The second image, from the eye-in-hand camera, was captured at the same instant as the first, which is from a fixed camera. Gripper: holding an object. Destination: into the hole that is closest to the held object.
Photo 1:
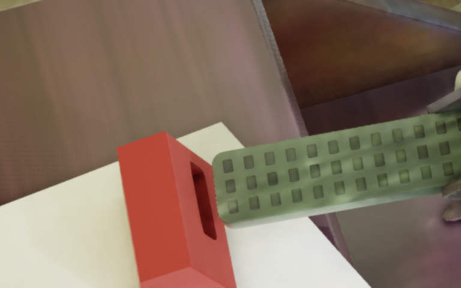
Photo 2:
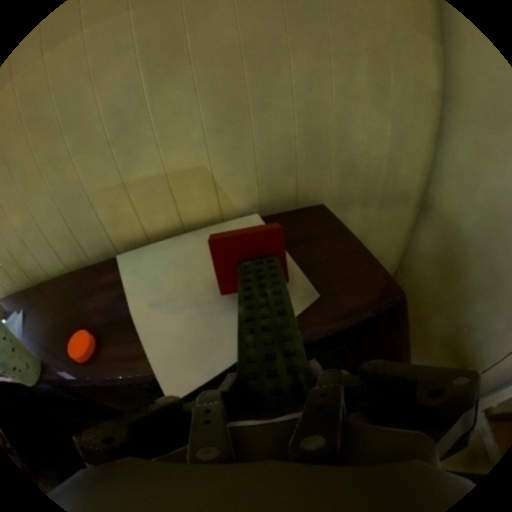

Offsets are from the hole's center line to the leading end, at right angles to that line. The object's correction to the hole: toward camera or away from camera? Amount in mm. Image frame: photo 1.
Away from camera, 6.1 mm.
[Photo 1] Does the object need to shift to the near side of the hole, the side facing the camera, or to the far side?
far
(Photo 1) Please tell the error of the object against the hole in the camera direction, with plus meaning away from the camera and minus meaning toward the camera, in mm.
-6.1 mm
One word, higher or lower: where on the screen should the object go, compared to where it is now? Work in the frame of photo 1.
lower
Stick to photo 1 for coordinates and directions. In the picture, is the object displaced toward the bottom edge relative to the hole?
No
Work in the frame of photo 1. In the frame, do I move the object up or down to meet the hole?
down
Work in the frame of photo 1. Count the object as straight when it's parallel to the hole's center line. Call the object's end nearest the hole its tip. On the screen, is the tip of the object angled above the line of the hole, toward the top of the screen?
Yes
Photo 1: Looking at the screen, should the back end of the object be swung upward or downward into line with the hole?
upward
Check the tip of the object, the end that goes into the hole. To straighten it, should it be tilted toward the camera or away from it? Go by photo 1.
Away from it
